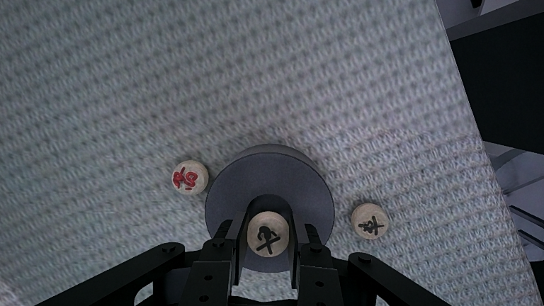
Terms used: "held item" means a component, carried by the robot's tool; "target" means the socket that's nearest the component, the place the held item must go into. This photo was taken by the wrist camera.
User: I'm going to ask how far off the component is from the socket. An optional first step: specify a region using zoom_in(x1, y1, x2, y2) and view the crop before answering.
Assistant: zoom_in(230, 170, 330, 270)
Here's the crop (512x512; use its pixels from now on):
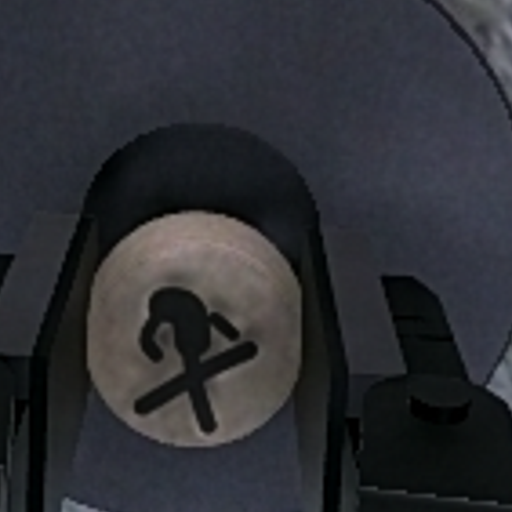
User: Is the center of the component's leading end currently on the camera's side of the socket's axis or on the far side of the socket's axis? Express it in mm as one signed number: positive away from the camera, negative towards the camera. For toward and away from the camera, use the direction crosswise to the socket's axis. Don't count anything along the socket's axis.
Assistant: +3.2
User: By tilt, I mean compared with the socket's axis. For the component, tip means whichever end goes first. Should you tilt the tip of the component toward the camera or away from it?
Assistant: toward
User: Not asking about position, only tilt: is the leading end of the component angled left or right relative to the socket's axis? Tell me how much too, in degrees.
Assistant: Left, 1°
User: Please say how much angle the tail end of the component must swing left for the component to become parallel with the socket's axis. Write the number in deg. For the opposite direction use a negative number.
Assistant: +1
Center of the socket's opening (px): (199, 236)
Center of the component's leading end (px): (196, 306)
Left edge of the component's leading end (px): (94, 296)
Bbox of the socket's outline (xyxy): [79, 122, 320, 345]
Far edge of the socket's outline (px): (188, 345)
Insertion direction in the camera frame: [0.04, -0.22, 0.98]
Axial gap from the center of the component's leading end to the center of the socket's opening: 11.5 mm
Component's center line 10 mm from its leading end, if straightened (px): (192, 352)
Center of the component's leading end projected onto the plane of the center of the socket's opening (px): (201, 260)
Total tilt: 4°
